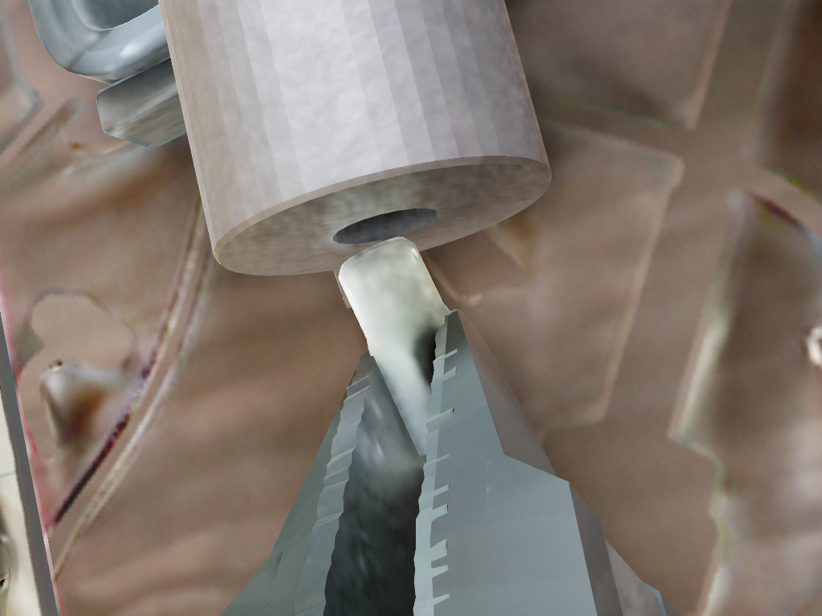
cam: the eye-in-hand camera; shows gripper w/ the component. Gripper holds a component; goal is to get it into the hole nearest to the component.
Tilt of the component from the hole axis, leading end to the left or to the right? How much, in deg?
11 deg left

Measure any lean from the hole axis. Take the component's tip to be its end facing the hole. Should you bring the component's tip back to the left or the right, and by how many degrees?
The right, 11°

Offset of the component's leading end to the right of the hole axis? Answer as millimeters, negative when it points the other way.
-2.0

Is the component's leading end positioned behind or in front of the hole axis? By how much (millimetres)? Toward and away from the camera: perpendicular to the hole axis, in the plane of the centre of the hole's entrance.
2.2 mm behind

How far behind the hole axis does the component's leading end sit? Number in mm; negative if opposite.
2.2
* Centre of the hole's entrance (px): [386, 226]
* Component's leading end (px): [372, 253]
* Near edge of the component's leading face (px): [370, 245]
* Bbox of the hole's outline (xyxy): [333, 208, 439, 243]
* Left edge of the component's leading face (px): [334, 271]
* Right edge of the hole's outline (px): [439, 213]
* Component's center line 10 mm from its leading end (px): [412, 337]
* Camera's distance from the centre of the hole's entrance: 9.2 cm
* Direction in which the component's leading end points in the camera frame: [-0.43, -0.90, 0.12]
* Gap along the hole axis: 2.0 mm
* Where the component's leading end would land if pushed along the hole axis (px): [368, 235]
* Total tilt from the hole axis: 11 deg
